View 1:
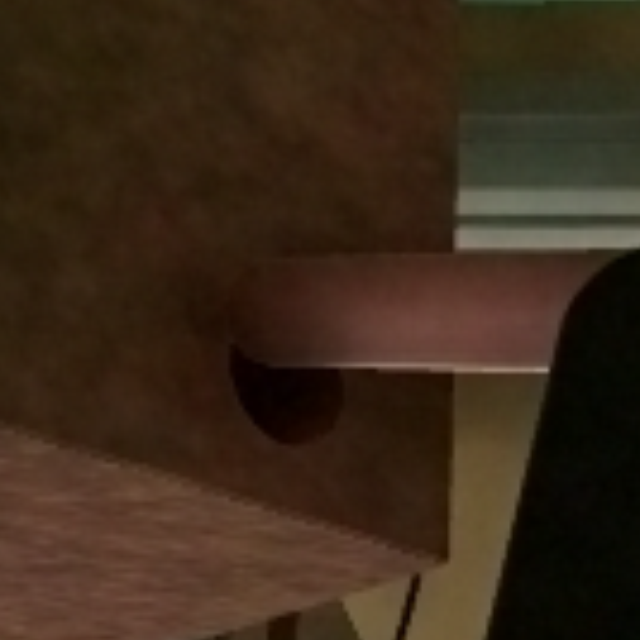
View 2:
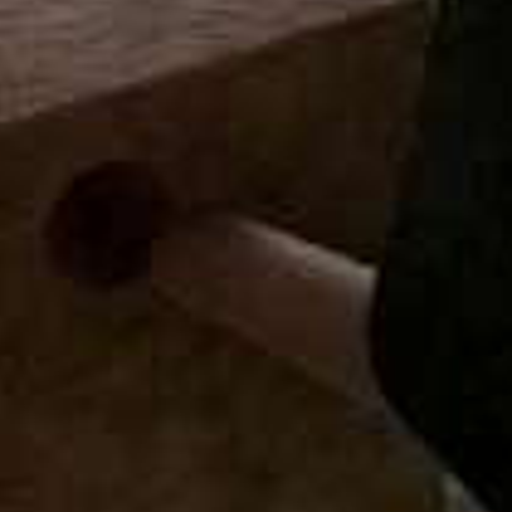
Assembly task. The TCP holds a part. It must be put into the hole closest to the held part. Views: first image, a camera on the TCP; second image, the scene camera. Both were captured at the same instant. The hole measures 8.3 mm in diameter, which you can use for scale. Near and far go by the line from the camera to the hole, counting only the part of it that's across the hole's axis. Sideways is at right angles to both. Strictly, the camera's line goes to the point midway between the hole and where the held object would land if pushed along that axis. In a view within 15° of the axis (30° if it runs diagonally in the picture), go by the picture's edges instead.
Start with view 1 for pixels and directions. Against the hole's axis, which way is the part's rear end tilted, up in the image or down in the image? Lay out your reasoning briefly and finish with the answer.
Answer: Leading end at (252,311)
20 mm back along its center line: (497,311)
If it were straight, that would be at (504,201)
The difference has a component of 98.4 px down in the image
At about 19.95 px/mm, that's 98.4 / 19.95 = 4.9 mm
Its rear end leans asin(4.9 / 20) = 14° that way, so its leading end points up in the image
Answer: Down

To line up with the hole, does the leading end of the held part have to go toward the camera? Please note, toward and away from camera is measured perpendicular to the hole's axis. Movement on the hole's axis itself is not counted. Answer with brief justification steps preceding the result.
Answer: View 1: leading end at (252,311), hole at (287,375)
View 2: leading end at (189,248), hole at (114,225)
Let g be the gap along the axis, d the offset away from view 1's camera, and s the offset downward in view 1
s ≈ -4.1 mm
In view 1 it looks -0.4 mm out along the axis: 0.69 g + 0.72 d + 0.01 s = -0.4
In view 2 it looks -2.1 mm across the axis (down is positive): 1.0 d + 0.07 s = -2.1
Solving: g = 1.4 mm, d = -1.8 mm
Answer: No

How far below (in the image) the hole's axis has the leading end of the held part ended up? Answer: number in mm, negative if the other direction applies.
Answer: -4.1

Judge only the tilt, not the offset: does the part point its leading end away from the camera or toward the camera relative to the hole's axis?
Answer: Away

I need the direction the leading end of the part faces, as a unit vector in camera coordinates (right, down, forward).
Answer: [-0.64, -0.03, 0.76]

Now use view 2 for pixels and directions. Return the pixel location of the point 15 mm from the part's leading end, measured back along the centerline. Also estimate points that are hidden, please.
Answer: (306,304)

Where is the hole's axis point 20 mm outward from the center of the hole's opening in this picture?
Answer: (294,399)

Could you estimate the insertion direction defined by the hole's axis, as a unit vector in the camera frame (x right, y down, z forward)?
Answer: [-0.62, -0.49, 0.62]

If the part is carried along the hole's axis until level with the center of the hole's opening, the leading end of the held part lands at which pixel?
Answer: (178,238)

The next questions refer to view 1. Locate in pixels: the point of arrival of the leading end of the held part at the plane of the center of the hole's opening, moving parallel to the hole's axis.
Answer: (237,318)

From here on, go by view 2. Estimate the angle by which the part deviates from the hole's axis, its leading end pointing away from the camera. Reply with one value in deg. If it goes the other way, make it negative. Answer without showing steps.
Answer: 15

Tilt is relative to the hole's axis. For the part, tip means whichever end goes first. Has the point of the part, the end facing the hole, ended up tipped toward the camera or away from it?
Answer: Away from it
